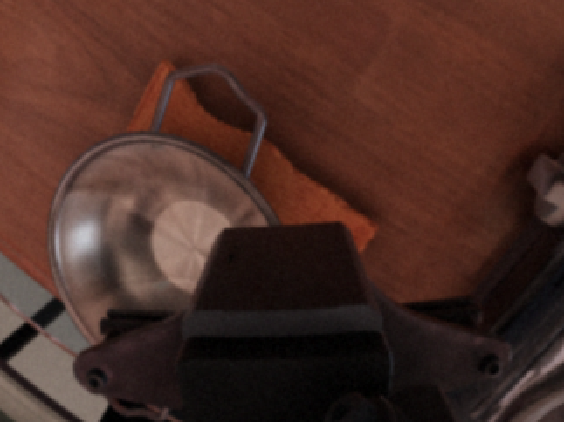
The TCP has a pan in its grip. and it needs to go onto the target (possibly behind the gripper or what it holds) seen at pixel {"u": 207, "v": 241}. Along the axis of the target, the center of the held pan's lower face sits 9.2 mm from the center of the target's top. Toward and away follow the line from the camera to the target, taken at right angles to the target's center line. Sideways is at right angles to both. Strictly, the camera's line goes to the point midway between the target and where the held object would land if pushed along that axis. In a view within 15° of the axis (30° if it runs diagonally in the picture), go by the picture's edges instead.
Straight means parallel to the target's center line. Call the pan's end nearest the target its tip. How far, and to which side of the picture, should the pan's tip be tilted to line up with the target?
7° to the left
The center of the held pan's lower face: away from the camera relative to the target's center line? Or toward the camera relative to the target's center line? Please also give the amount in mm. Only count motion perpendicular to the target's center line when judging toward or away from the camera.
toward, 0.2 mm
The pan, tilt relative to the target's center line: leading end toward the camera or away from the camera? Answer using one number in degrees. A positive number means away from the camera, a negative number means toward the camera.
5
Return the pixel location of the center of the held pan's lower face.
(195, 248)
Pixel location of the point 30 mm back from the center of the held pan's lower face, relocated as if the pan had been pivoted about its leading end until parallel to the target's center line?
(162, 286)
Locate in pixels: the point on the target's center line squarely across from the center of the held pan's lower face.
(198, 251)
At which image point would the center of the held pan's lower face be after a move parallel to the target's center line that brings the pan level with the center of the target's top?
(204, 238)
